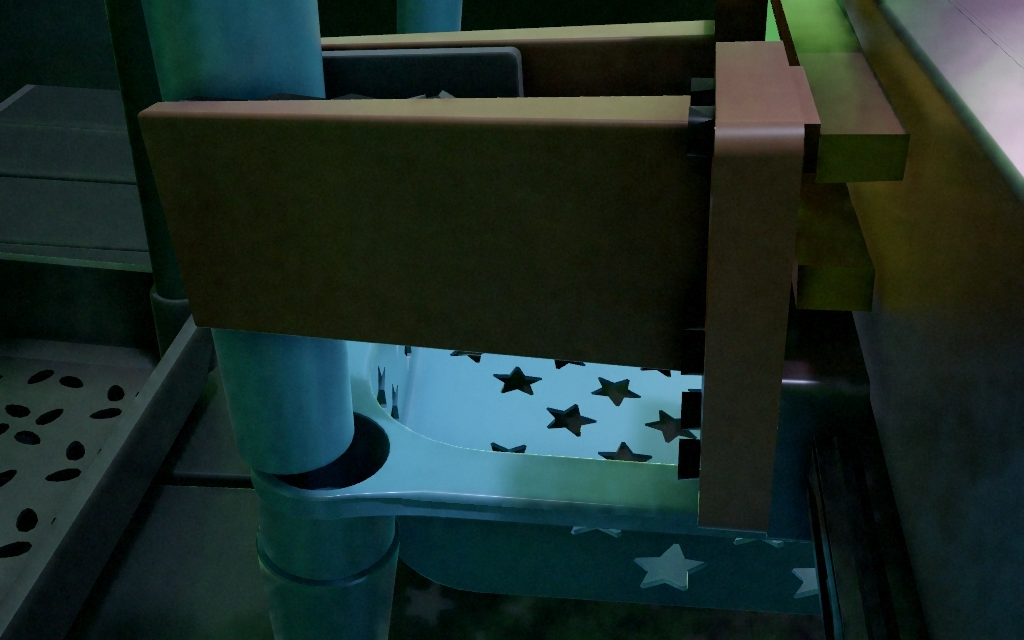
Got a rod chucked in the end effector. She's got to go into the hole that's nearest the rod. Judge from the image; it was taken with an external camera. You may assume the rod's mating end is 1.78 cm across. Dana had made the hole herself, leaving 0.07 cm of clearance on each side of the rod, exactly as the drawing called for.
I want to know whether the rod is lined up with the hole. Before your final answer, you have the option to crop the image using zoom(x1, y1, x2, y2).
zoom(150, 190, 520, 560)
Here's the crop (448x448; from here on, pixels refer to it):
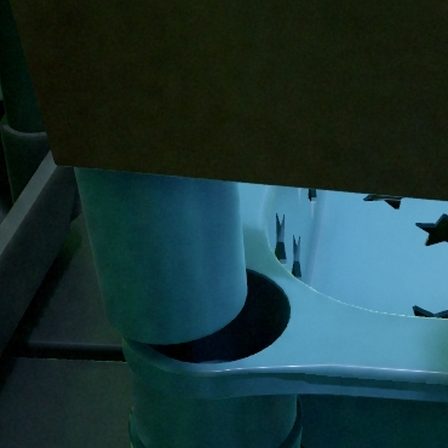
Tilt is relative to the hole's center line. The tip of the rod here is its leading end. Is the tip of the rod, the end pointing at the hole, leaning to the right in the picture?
Yes
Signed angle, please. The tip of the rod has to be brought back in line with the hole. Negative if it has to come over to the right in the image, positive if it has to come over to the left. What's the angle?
4°
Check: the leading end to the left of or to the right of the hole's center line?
left
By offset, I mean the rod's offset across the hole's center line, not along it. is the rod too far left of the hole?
yes
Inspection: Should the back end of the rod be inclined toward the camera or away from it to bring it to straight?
The back end should be inclined 3° toward the camera.
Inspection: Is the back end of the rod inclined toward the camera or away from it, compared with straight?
The back end is inclined 3° away from the camera.
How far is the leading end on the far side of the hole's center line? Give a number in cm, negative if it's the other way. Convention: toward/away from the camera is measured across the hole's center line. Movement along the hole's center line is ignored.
-0.1
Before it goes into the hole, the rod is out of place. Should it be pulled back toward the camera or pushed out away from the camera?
Pushed out
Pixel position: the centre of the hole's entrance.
x=213, y=310
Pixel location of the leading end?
x=178, y=305
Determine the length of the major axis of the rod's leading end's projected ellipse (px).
144 px
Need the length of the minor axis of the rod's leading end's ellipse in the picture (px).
83 px
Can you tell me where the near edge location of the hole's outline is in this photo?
x=217, y=362
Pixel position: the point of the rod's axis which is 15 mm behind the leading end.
x=163, y=205
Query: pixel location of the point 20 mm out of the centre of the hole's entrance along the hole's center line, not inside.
x=209, y=180
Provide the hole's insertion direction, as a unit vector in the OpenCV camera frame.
[-0.08, 0.85, 0.52]
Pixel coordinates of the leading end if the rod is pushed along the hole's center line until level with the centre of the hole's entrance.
x=178, y=316
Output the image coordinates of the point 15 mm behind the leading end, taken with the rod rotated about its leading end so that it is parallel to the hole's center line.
x=172, y=207
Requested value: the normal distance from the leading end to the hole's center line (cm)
0.4 cm
